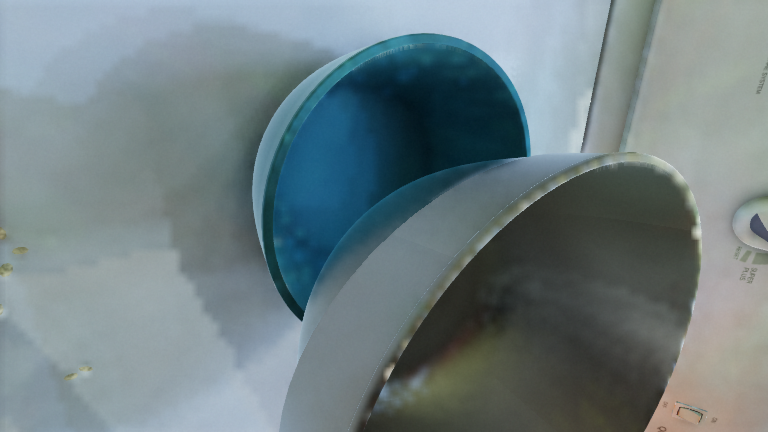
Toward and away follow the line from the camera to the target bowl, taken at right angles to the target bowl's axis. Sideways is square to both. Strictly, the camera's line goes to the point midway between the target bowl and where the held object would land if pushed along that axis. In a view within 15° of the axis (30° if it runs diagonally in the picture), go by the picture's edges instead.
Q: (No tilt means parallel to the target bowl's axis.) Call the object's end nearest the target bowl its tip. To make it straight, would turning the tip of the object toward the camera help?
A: Yes
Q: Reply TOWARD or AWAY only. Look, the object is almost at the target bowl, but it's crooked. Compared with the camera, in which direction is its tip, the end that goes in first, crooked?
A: AWAY
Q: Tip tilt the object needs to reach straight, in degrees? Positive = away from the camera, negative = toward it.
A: -2°
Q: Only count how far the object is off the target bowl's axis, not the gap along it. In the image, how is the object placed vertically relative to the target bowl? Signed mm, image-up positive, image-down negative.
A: -27.6 mm
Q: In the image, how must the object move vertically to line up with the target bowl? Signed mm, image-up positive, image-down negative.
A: +27.6 mm
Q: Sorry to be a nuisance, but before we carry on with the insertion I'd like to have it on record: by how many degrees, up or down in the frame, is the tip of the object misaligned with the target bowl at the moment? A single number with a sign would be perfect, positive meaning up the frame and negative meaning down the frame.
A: -2°
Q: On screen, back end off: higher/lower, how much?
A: Higher, 2°
